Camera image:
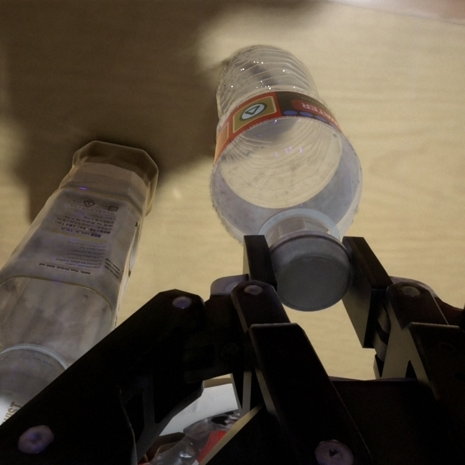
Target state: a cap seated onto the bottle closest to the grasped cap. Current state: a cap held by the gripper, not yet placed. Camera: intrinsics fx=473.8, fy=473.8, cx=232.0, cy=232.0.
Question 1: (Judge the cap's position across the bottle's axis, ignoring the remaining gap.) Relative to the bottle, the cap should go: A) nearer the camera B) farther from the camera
B
